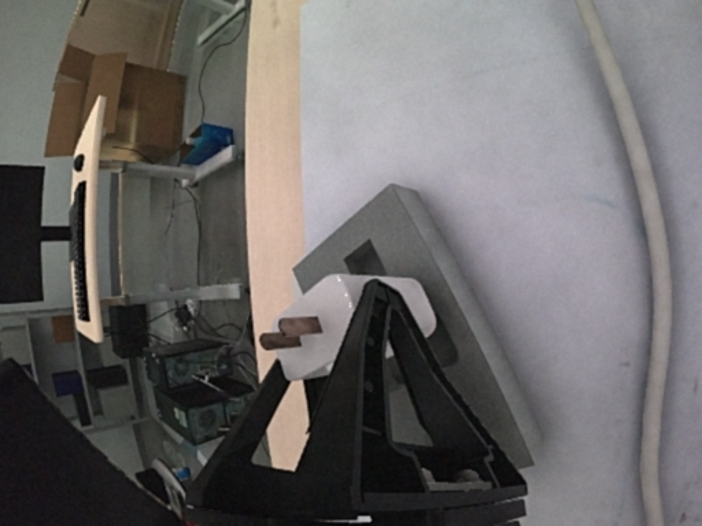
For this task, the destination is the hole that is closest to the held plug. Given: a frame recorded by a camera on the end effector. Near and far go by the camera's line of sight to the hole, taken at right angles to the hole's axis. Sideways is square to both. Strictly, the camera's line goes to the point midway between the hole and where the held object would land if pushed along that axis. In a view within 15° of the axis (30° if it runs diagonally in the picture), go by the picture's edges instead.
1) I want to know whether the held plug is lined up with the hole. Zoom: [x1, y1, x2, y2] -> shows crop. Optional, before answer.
[200, 180, 500, 480]
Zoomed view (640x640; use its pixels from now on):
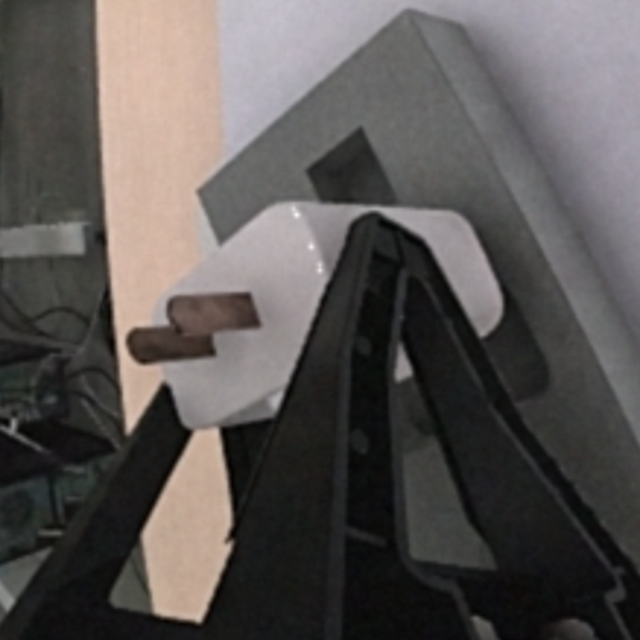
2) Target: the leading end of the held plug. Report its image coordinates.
(407, 308)
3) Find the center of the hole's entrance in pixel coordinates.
(443, 374)
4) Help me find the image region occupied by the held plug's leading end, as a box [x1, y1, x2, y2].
[324, 214, 506, 391]
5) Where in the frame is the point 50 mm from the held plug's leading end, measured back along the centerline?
(225, 326)
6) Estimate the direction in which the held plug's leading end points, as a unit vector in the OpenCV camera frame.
[0.69, 0.07, 0.72]
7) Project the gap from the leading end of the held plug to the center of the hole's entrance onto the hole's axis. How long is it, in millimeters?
5.8 mm
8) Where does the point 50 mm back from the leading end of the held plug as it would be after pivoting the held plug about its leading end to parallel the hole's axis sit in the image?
(243, 360)
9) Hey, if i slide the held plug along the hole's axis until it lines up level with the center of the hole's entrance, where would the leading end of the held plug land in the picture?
(421, 304)
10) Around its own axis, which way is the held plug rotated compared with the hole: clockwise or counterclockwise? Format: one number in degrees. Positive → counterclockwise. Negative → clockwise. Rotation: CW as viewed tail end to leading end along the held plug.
1
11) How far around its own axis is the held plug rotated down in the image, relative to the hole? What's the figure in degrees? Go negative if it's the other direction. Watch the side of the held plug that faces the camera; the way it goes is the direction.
-1
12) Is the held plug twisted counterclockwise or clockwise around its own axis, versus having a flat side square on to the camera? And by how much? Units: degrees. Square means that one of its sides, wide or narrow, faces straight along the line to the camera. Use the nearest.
counterclockwise, 20°
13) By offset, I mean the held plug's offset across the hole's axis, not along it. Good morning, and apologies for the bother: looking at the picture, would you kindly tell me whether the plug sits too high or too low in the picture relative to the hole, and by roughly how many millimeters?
Too high, by 16.2 mm
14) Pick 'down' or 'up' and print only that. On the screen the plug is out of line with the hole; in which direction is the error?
up
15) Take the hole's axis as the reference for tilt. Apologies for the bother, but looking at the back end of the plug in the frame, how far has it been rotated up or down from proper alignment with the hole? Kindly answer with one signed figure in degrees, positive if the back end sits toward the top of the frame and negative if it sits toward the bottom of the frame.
+7°
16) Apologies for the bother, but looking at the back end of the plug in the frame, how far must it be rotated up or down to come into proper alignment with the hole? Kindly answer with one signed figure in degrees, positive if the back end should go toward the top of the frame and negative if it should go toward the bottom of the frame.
-7°
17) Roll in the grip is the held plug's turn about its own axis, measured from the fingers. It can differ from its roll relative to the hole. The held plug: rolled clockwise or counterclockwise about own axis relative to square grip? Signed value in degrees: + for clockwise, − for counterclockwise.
0
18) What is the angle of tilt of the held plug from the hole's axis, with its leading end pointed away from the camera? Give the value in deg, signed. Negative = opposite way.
-2
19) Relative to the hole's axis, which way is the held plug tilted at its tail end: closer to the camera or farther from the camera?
farther
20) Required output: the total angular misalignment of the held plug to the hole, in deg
8°
